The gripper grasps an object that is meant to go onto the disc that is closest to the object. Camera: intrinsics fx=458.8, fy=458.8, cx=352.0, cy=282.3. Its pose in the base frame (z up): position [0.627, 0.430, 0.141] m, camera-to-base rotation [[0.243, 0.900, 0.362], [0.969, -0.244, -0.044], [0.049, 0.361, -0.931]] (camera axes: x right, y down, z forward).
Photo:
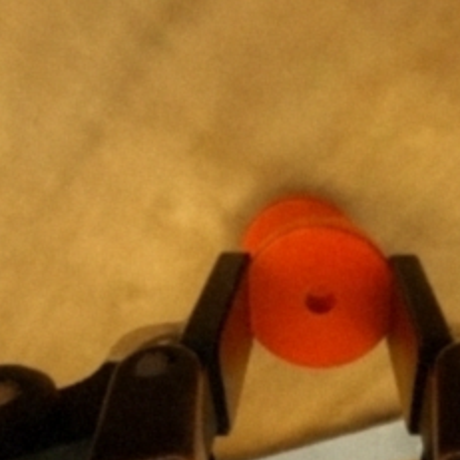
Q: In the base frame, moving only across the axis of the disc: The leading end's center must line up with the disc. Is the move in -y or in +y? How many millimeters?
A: 6.3 mm -y

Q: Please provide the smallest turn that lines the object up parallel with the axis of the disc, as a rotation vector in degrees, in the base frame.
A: [0, 0, 0]

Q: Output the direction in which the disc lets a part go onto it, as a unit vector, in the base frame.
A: [0.00, 0.00, -1.00]

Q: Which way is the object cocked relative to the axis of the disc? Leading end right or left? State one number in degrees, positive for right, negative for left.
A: 0
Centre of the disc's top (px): (301, 257)
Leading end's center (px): (320, 286)
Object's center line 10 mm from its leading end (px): (320, 302)
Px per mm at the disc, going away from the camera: 3.1
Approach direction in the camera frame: [-0.05, -0.36, 0.93]
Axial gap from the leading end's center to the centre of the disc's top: 26.2 mm
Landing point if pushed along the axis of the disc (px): (322, 254)
